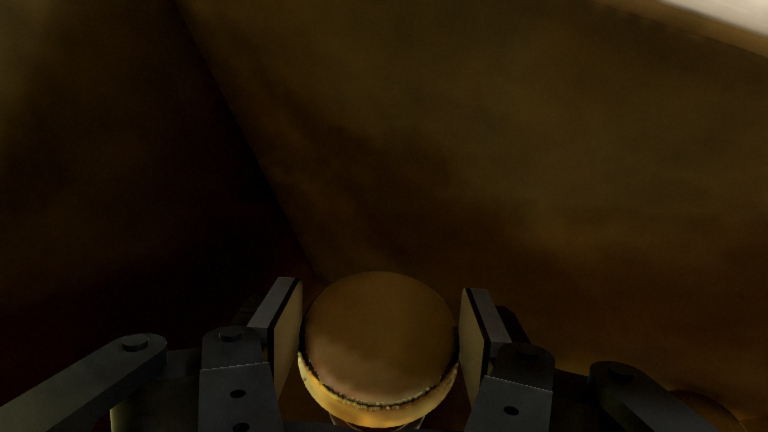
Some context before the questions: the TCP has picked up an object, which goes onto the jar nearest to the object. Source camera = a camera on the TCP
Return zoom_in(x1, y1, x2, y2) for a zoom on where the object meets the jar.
zoom_in(270, 202, 500, 432)
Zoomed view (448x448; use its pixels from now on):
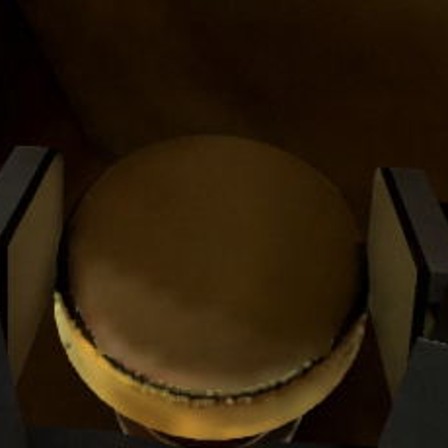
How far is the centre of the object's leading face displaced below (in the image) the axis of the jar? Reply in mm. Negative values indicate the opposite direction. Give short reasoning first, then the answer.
Leading end at (211, 287), jar at (209, 343)
Gap along the axis ≈ 70.3 mm
Pushed straight on, it lands at (211, 375)
Its miss has a component of 31.2 px toward the bottom of the picture
Scale that way ≈ 4.53 px/mm
Offset = 31.2 / 4.53 = 6.9 mm
Answer: 6.9
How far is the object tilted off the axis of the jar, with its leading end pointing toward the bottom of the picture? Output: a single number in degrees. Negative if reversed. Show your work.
Leading end at (211, 287)
10 mm back along its center line: (213, 253)
If it were straight, that would be at (211, 269)
The difference has a component of 16.7 px toward the top of the picture
At about 6.26 px/mm, that's 16.7 / 6.26 = 2.7 mm
Its tail end leans asin(2.7 / 10) = 16° that way, so its leading end points toward the bottom of the picture
Answer: 16
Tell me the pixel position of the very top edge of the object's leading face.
(211, 164)
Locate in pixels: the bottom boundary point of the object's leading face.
(212, 442)
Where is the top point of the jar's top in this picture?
(210, 251)
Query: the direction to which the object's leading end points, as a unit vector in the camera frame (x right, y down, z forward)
[-0.04, 0.72, 0.69]
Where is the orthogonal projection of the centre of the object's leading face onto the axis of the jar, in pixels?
(209, 246)
